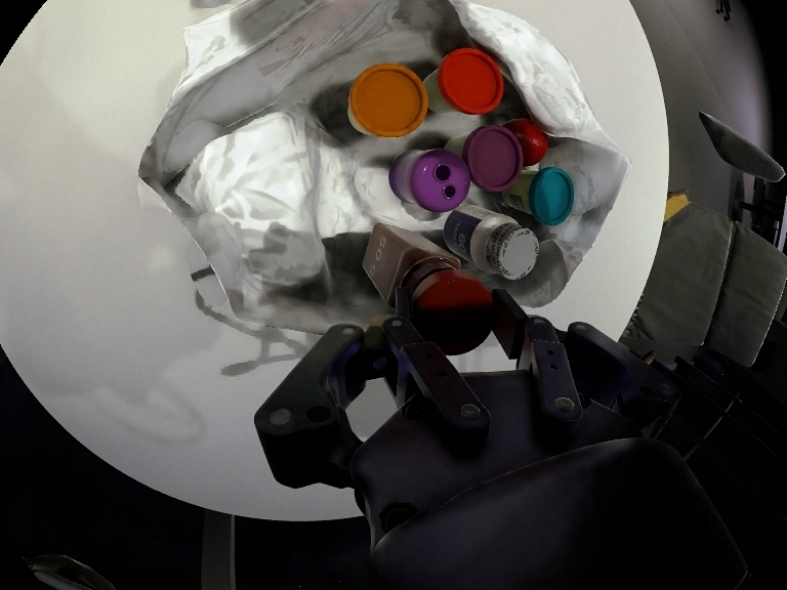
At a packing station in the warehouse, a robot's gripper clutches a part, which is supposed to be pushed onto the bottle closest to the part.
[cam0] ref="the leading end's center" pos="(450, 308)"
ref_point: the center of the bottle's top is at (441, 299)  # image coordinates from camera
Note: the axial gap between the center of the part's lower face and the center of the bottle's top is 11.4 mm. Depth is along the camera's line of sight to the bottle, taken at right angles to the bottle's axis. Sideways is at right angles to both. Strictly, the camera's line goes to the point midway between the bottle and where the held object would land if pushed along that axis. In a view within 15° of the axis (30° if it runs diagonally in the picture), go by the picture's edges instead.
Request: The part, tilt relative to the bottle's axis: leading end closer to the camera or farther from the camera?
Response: Farther
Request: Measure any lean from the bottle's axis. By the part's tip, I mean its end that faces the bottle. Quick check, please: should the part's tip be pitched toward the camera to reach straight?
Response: Yes
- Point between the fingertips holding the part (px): (448, 302)
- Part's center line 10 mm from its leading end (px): (453, 316)
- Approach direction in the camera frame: [-0.29, -0.39, 0.88]
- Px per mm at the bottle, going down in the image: 1.8
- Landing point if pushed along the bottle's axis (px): (441, 300)
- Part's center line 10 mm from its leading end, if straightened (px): (458, 316)
